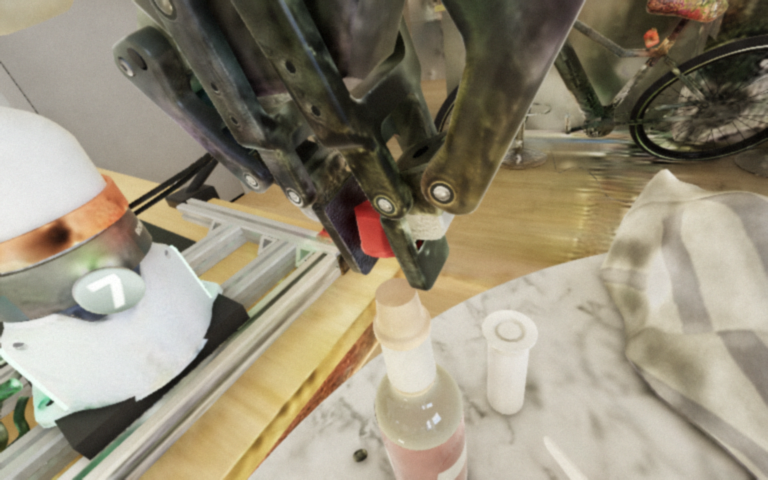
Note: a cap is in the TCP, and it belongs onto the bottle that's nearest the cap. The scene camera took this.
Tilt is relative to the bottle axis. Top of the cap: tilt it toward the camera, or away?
Toward
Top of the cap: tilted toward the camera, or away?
Away
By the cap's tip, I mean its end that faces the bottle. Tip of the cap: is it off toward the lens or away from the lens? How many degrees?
Toward the lens, 9.3°
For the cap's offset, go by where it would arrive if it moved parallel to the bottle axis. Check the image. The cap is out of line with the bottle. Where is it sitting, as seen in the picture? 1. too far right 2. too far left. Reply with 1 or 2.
1
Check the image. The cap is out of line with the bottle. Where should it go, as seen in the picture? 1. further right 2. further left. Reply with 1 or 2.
2
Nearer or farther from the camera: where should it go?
farther
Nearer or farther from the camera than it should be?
nearer
